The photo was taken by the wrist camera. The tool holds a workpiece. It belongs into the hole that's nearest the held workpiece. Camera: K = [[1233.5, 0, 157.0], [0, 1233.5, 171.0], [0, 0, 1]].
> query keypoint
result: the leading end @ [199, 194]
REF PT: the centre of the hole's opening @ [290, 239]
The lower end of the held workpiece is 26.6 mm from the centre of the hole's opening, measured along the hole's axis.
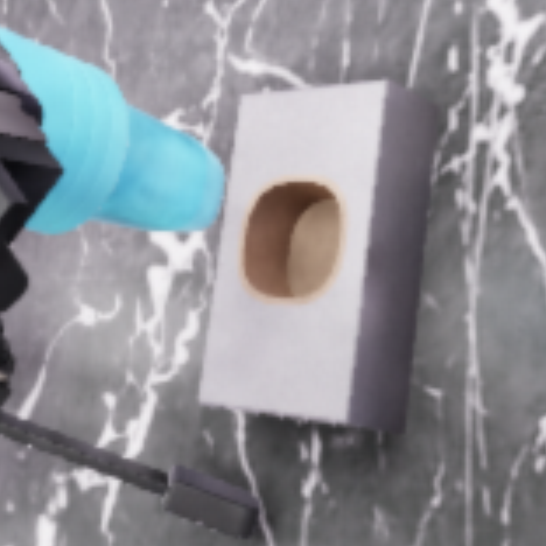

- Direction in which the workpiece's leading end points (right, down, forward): [0.69, 0.24, 0.69]
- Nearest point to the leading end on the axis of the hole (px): [208, 212]
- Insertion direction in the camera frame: [0.69, 0.24, 0.68]
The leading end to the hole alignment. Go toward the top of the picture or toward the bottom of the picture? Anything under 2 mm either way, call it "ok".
Down
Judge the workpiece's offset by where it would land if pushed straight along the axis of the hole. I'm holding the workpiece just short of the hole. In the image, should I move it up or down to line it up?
down
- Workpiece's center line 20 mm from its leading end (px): [130, 170]
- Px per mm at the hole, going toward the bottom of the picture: 4.6
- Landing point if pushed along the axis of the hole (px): [280, 222]
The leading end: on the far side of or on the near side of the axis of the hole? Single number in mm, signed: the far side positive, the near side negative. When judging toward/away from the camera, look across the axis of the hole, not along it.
4
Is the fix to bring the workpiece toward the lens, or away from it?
Toward the lens, 4 mm.
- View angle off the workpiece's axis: 44 degrees
